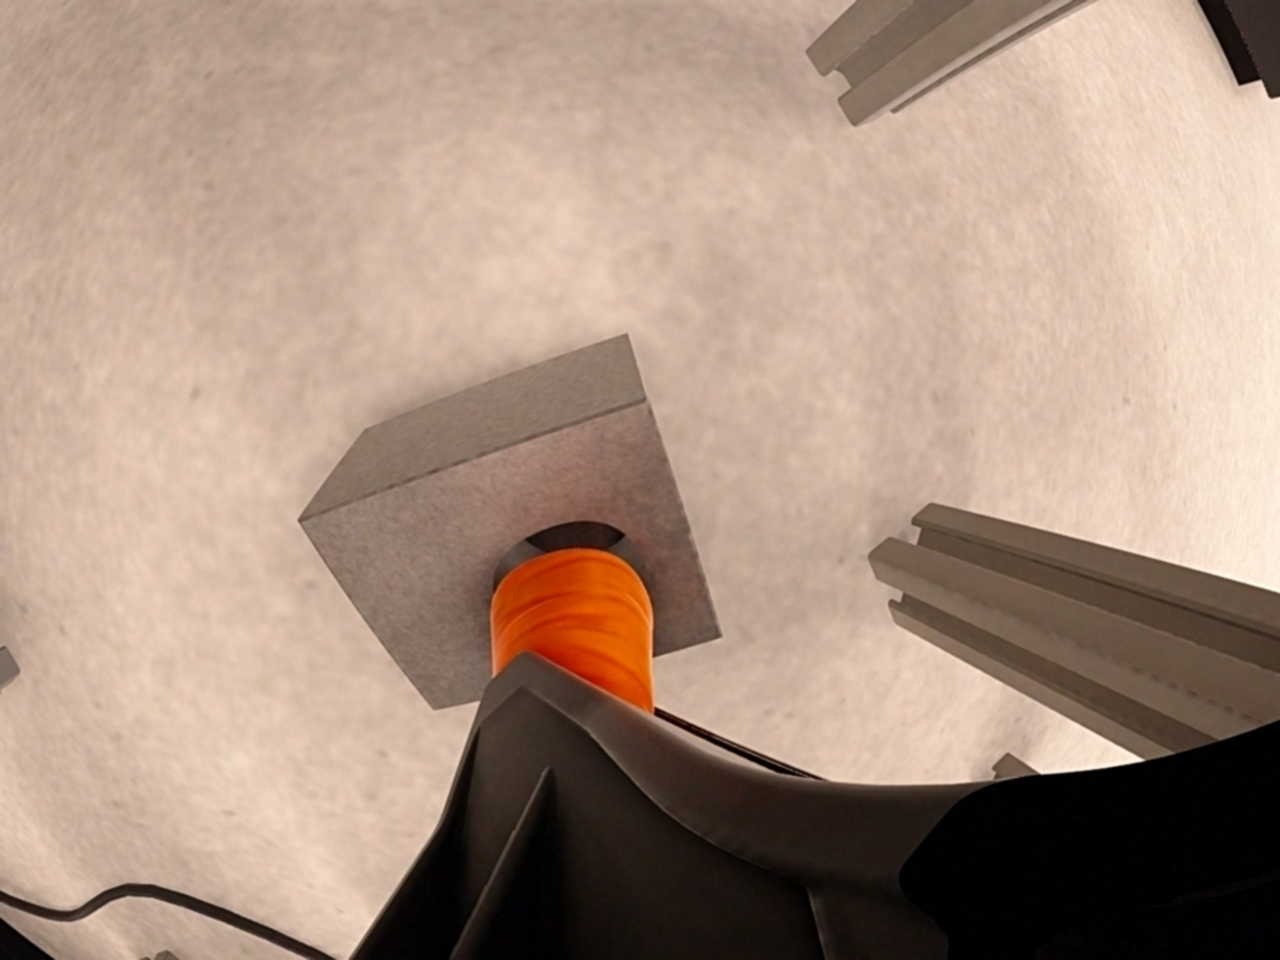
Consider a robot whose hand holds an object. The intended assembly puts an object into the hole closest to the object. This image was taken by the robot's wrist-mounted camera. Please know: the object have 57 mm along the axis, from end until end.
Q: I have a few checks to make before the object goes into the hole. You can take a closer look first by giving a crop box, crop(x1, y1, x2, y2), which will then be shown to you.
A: crop(420, 460, 710, 750)
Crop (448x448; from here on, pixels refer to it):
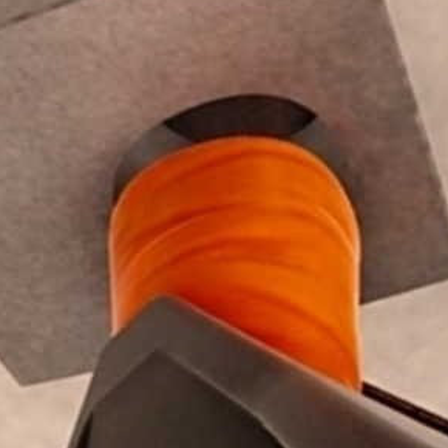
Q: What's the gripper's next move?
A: It's lined up and straight, so slide it straight in.
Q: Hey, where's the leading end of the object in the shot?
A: [234, 227]
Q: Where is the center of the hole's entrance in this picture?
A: [234, 197]
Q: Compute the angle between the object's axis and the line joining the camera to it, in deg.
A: 42 degrees
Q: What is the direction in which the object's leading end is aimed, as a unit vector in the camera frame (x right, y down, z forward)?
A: [-0.07, -0.50, 0.86]
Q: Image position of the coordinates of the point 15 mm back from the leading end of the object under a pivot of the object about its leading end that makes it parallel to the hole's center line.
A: [234, 312]
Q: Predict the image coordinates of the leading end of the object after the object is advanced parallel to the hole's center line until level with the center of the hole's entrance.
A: [234, 199]
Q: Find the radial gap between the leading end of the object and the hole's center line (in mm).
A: 0.3 mm
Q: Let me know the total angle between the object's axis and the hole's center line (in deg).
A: 2 degrees
